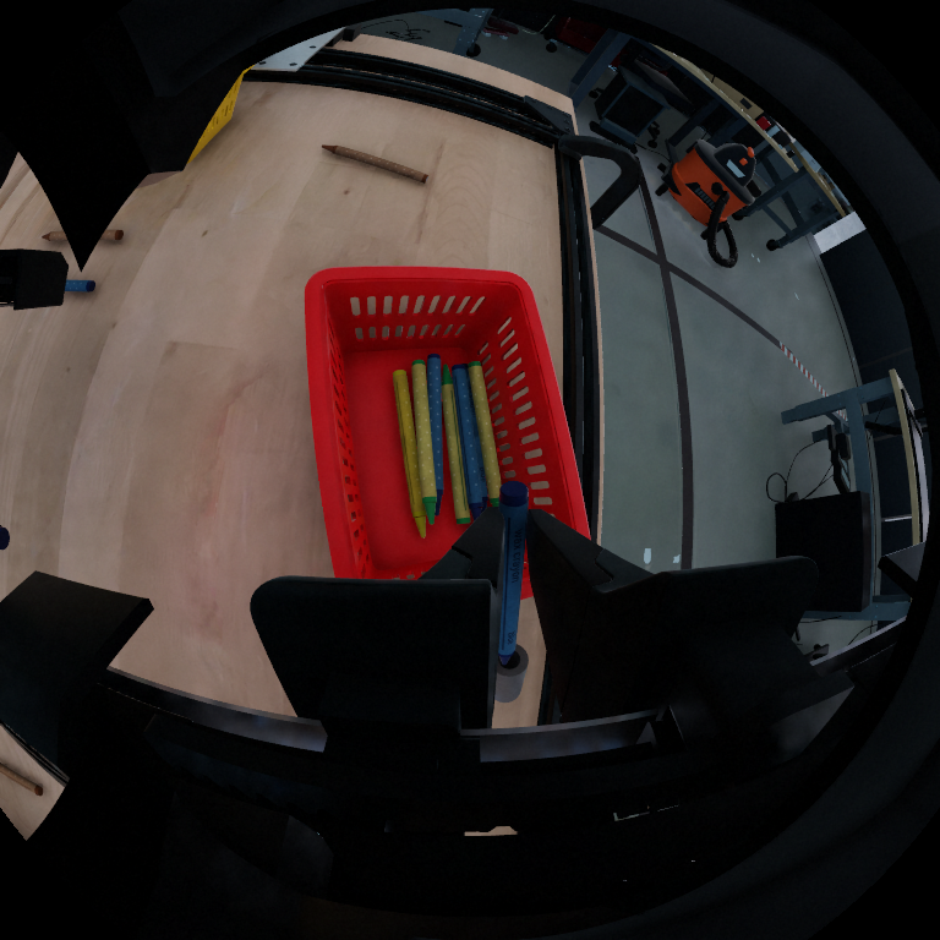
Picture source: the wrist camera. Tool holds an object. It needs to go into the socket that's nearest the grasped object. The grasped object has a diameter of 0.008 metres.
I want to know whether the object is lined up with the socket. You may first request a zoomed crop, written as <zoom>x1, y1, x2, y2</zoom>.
<zoom>460, 590, 590, 720</zoom>
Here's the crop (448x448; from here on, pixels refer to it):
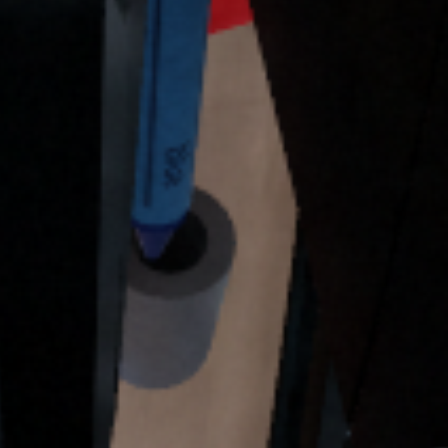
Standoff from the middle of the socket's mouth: 1.8 mm
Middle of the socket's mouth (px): [169, 239]
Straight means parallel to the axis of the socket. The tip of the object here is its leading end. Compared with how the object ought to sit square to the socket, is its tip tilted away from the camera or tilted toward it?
Toward it
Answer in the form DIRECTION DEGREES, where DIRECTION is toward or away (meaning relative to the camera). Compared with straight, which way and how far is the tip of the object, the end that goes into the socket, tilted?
toward 6
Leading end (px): [152, 253]
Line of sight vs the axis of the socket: 23°
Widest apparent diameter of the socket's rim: 77 px
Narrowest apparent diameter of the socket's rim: 68 px
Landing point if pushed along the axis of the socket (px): [151, 258]
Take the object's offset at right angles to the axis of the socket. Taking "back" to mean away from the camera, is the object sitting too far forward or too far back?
too far forward
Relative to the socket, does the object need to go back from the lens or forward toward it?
Back from the lens, 2.9 mm.
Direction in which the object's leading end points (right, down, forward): [0.03, 0.83, 0.55]
